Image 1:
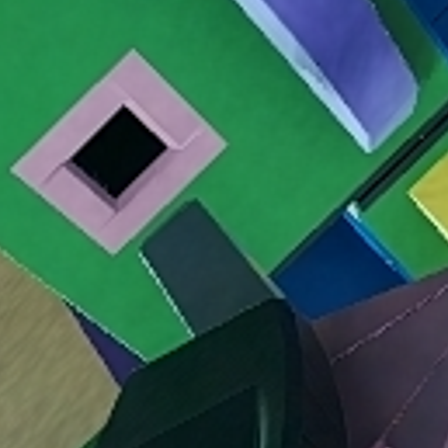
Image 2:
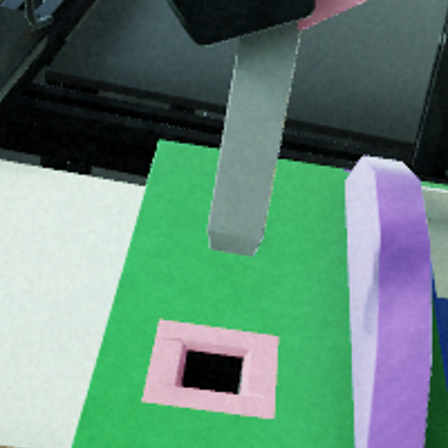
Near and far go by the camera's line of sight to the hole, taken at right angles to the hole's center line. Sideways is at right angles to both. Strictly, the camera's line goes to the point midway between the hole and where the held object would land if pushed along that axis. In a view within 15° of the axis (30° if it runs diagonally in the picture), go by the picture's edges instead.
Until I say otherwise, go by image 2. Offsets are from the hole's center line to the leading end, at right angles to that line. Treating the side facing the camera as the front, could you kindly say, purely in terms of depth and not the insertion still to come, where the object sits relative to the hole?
Behind it
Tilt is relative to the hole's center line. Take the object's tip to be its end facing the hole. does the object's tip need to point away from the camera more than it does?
yes
